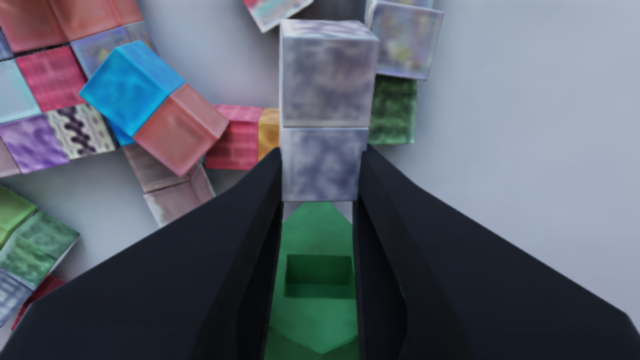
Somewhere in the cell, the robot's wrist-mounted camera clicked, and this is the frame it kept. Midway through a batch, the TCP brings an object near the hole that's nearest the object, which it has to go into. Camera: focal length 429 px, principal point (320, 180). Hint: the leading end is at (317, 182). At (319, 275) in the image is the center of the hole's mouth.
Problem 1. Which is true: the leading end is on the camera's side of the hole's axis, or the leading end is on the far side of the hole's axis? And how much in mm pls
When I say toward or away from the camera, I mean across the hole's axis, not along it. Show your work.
Leading end at (317, 182), hole at (319, 275)
Gap along the axis ≈ 35.0 mm
Pushed straight in, it lands at (311, 286)
Its miss has a component of 11.7 px towards the camera
Scale that way ≈ 2.04 px/mm
Offset = 11.7 / 2.04 = 5.7 mm
Answer: Camera's side, 5.7 mm
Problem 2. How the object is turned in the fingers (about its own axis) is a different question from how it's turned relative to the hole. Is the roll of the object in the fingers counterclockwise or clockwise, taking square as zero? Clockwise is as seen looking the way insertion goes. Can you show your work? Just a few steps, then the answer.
Across its leading end, its midline runs from (279, 182) to (353, 182)
Square in the fingers, that would run from (279, 180) to (354, 184)
So it's rolled about 7° counterclockwise
Answer: Counterclockwise
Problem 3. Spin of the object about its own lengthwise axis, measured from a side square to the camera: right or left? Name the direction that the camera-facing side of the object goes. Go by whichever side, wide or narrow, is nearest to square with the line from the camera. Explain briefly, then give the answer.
Across its leading end, its midline runs from (279, 182) to (353, 182)
Square to the camera, that would run from (279, 180) to (354, 184)
So it's rolled about 8° right
Answer: Right
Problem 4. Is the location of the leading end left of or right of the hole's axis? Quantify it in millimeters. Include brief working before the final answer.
Leading end at (317, 182), hole at (319, 275)
Gap along the axis ≈ 35.0 mm
Pushed straight in, it lands at (311, 286)
Its miss has a component of 7.4 px left
Scale that way ≈ 3.21 px/mm
Offset = 7.4 / 3.21 = 2.3 mm
Answer: Left, 2.3 mm
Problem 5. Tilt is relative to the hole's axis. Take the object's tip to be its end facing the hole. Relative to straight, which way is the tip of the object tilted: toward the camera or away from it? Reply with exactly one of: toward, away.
away
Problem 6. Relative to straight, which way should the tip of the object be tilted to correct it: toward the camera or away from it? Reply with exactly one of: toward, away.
toward
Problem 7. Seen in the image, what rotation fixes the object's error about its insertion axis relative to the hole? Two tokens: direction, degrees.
clockwise 6
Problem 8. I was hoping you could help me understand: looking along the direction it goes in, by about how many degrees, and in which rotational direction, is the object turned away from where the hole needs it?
6° counterclockwise
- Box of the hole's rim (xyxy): [283, 254, 357, 299]
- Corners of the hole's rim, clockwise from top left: (286, 254), (351, 256), (357, 299), (283, 297)
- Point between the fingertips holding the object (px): (320, 163)
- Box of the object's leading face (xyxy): [278, 165, 361, 203]
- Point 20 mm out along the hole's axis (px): (323, 220)
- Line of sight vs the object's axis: 60 degrees
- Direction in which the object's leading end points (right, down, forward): [-0.05, 0.87, 0.49]
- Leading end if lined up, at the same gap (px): (325, 174)
